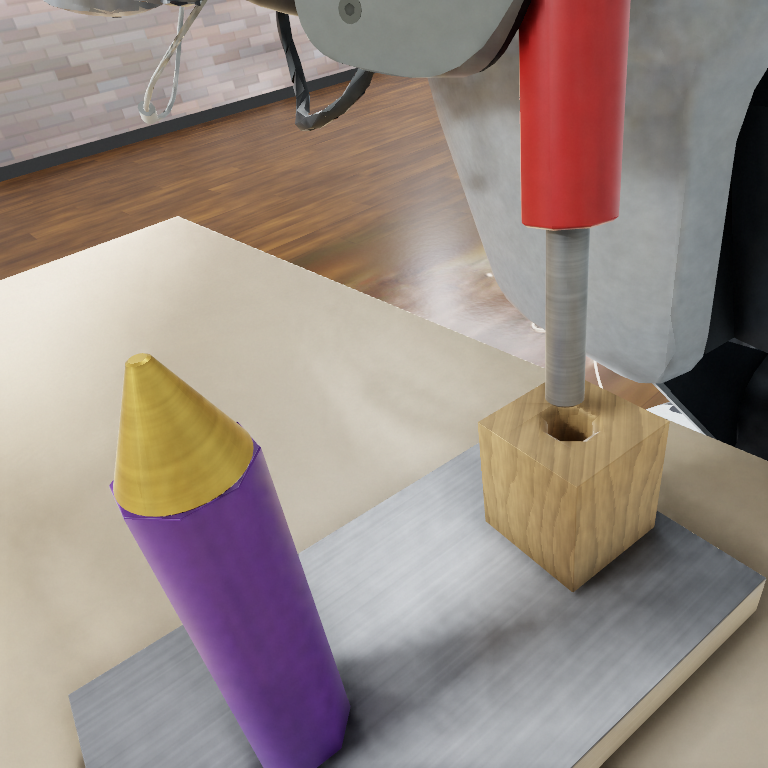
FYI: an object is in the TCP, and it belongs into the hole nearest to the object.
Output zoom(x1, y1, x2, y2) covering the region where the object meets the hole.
zoom(410, 270, 670, 530)
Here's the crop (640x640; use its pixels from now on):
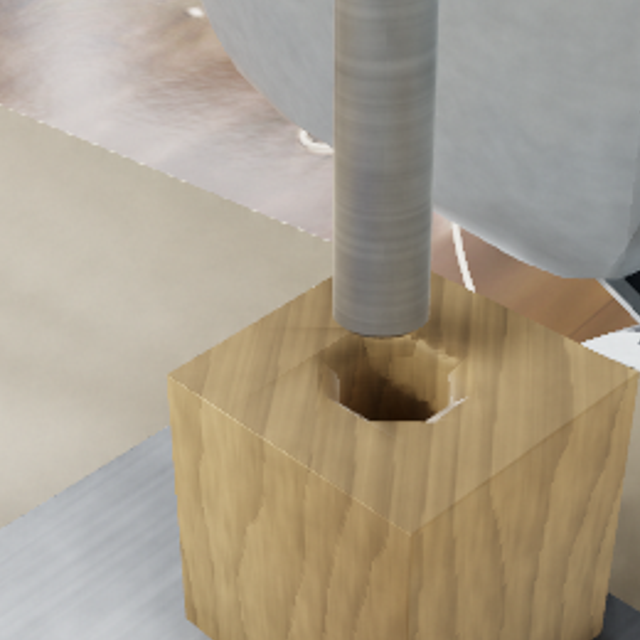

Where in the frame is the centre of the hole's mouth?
x=394, y=372

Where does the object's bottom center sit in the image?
x=380, y=320

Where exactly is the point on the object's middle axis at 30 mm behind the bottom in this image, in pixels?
x=386, y=0

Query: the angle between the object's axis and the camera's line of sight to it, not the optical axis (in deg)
63.0°

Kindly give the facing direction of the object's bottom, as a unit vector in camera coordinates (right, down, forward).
[0.11, 0.90, 0.42]

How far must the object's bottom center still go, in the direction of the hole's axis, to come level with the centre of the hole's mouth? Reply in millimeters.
5.0 mm

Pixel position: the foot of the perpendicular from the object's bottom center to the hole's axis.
x=395, y=329

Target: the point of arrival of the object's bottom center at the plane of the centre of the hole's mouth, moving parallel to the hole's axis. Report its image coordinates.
x=379, y=362

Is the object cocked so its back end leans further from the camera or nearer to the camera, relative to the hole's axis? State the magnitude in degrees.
further, 9.9°

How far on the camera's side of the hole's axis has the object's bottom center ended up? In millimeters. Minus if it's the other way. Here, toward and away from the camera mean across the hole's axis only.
-1.4

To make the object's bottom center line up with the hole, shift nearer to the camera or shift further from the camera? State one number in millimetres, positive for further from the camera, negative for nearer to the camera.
-1.4

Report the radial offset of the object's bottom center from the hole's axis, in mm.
1.9 mm
